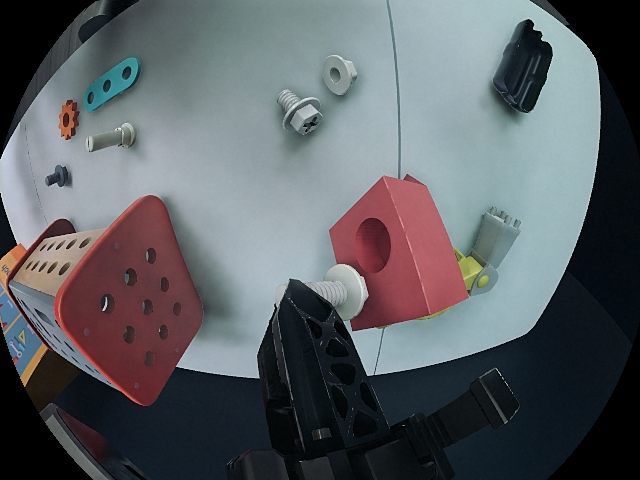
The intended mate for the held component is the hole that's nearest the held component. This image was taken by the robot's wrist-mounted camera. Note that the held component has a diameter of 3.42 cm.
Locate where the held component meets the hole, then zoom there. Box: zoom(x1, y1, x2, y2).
zoom(240, 190, 430, 380)
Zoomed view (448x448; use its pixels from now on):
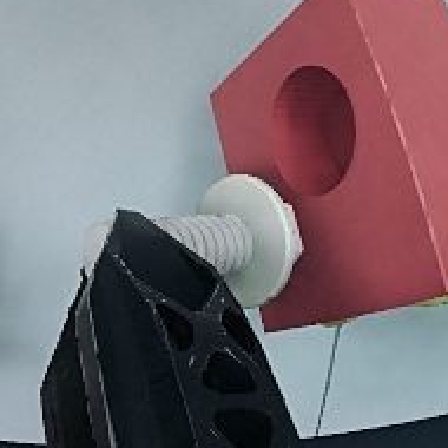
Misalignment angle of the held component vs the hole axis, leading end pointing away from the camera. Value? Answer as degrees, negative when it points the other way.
+14
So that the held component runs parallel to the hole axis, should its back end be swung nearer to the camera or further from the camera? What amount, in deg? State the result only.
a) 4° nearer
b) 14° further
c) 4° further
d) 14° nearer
b
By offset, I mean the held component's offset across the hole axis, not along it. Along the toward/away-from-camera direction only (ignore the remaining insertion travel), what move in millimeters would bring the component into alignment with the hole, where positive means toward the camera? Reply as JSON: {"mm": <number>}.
{"mm": 7.1}
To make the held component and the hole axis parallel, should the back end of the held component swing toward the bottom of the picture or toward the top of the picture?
Down
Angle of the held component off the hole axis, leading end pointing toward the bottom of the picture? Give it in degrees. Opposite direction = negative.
+2
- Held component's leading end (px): (270, 238)
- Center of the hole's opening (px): (309, 131)
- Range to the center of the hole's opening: 14.7 cm
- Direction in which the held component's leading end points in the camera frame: [0.75, 0.07, 0.65]
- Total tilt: 14°
